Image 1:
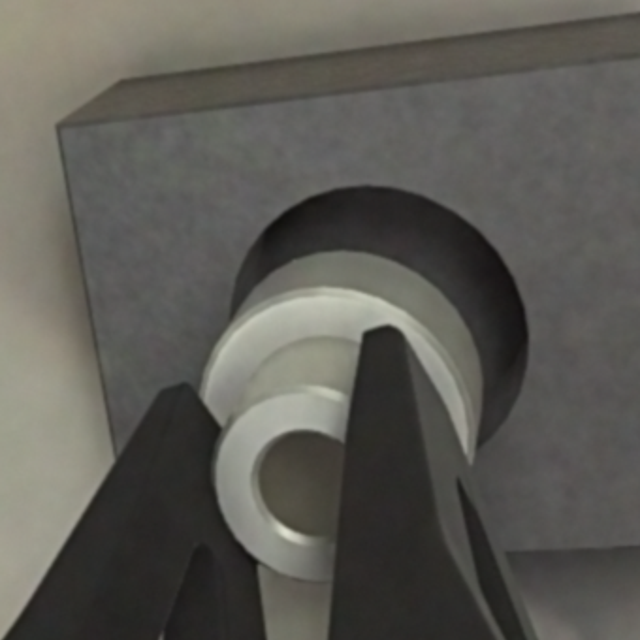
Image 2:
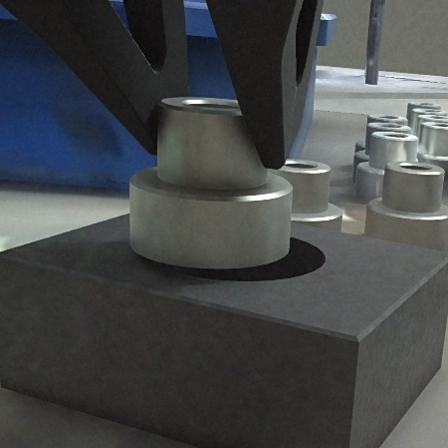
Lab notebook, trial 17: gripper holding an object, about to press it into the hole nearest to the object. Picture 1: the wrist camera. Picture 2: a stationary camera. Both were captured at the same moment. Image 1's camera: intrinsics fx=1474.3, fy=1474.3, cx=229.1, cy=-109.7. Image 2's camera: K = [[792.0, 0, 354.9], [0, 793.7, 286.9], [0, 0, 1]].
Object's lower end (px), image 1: (351, 378)
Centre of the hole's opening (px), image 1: (375, 332)
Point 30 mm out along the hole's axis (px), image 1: (332, 452)
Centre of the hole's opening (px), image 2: (237, 252)
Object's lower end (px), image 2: (211, 244)
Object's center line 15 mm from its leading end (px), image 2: (213, 165)
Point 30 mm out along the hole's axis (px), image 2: (243, 93)
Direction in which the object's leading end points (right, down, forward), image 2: [-0.08, 0.94, 0.32]
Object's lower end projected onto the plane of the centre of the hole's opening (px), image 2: (210, 254)
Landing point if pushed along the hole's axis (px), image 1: (353, 371)
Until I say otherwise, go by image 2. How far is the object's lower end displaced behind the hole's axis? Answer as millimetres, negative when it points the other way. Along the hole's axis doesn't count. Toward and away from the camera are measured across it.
-2
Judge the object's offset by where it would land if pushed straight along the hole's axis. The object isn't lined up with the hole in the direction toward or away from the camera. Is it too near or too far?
Too near
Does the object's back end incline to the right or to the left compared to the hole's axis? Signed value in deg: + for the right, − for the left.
0.0
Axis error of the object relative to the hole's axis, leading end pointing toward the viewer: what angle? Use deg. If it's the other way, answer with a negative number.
0.1
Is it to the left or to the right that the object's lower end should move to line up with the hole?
Right
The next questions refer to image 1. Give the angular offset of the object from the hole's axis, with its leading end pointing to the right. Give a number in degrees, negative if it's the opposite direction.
0.0
